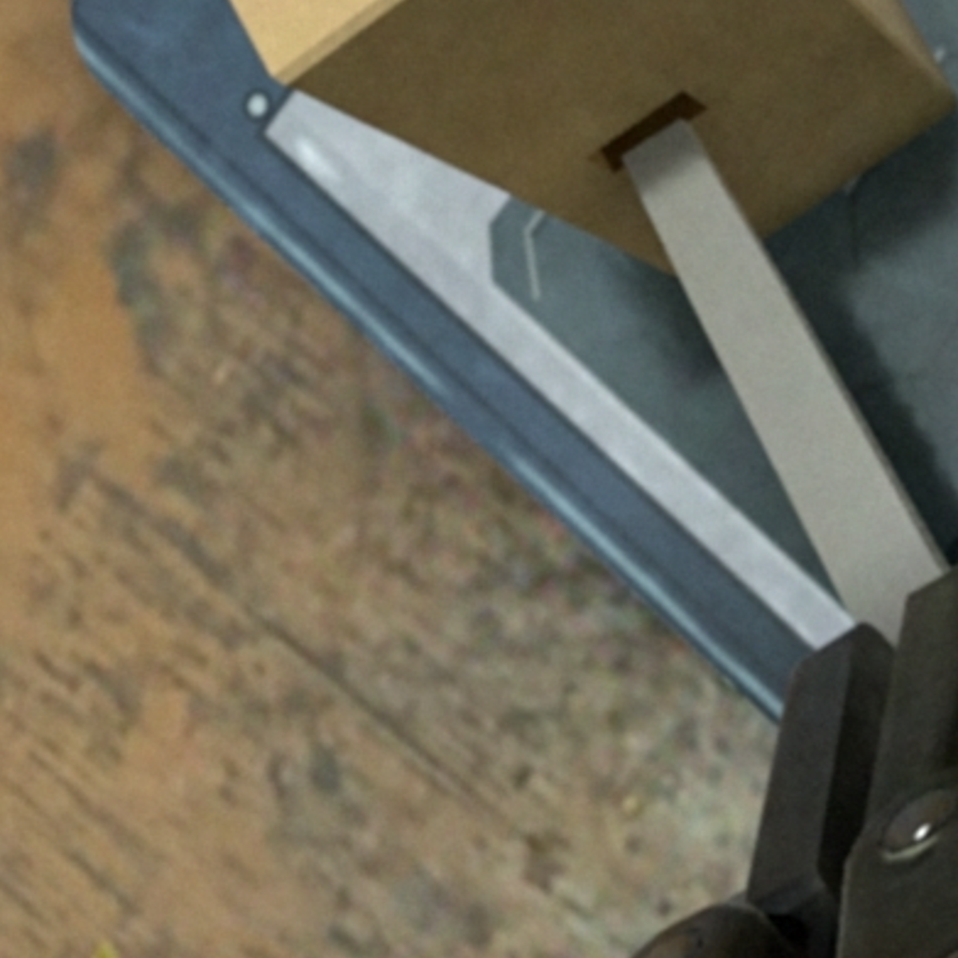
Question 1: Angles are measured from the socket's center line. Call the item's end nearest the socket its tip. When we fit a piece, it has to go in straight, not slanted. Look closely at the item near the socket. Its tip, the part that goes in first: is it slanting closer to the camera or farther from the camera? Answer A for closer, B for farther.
A
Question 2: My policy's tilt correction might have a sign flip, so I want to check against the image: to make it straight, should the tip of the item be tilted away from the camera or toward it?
The tip should be tilted away from the camera.
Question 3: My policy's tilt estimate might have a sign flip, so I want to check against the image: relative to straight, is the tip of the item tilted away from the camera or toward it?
The tip is tilted toward the camera.
